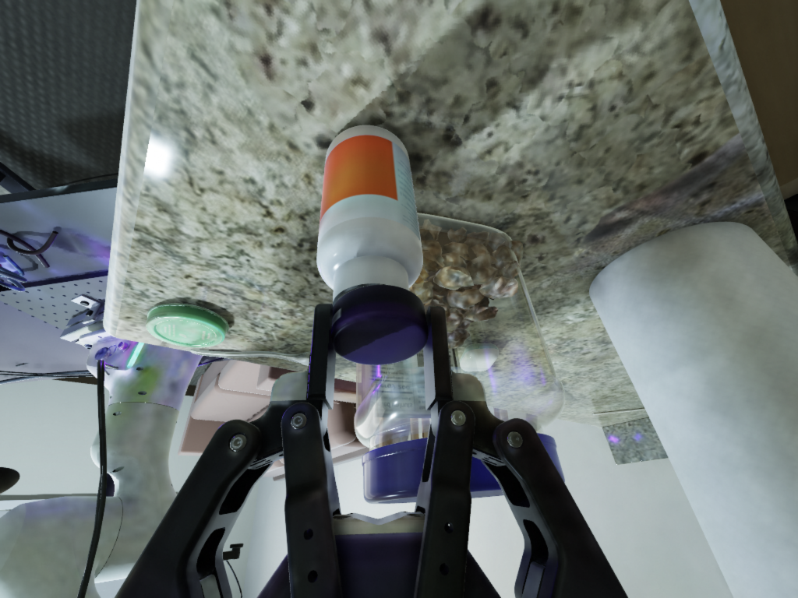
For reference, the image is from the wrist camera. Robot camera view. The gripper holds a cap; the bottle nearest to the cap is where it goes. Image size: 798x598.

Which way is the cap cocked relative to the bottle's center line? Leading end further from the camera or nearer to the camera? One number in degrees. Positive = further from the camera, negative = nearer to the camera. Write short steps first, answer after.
If it were straight, the cap would be seen about 59° from end-on
It's seen about 54° from end-on
Its back end leans 59 - 54 = 5° nearer to the camera, so its leading end points further from the camera
Final answer: 5
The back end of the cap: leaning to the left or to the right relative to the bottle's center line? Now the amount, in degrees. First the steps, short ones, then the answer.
Leading end at (378, 314)
10 mm back along its center line: (379, 333)
If it were straight, that would be at (379, 334)
The difference has a component of 0.3 px to the right
At about 2.41 px/mm, that's 0.3 / 2.41 = 0.1 mm
Its back end leans asin(0.1 / 10) = 1° that way, so its leading end points to the left
Final answer: right, 1 degree
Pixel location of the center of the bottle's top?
(371, 306)
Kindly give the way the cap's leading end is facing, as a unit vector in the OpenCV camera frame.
[-0.08, -0.78, 0.62]
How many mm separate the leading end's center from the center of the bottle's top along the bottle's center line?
4.2 mm
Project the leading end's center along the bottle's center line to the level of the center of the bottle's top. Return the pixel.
(378, 306)
